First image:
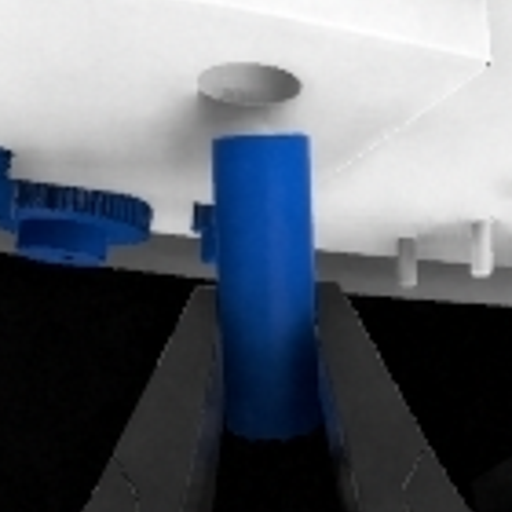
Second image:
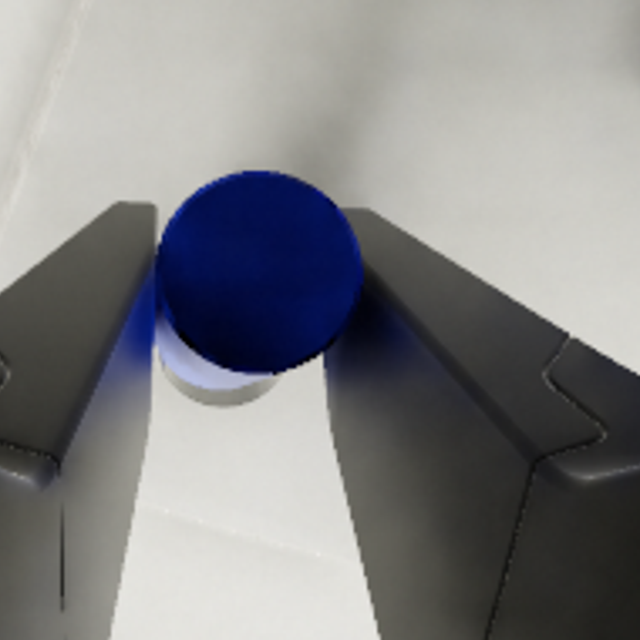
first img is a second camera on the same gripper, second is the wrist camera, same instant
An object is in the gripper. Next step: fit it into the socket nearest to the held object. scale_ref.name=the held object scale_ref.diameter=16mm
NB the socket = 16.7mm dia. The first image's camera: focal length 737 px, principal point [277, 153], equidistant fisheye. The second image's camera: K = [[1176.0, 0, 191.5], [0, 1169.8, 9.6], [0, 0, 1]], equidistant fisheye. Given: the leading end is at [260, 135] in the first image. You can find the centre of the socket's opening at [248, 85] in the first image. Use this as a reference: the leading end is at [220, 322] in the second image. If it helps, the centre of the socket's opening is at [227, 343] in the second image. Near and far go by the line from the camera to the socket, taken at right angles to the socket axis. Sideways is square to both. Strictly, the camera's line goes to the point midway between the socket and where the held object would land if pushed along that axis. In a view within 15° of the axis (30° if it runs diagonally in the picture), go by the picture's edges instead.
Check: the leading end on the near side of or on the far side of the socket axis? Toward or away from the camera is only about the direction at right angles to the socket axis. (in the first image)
far side
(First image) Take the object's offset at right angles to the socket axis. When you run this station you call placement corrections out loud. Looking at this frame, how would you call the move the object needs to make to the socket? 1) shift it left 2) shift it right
1
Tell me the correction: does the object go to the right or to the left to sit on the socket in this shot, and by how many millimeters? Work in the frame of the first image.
To the left, 2.3 millimeters
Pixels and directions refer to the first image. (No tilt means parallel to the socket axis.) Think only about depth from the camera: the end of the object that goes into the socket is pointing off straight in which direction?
Toward the camera
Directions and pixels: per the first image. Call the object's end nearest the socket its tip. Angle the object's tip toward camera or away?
away
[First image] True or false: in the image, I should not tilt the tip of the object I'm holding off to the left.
True
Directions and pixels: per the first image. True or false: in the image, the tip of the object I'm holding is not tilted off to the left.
False
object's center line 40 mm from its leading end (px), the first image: [270, 375]
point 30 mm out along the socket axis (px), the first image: [237, 271]
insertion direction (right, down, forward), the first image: [0.04, -0.95, 0.31]
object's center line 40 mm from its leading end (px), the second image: [249, 284]
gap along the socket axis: 6.9 mm
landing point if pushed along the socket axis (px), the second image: [212, 309]
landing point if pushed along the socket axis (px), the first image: [262, 96]
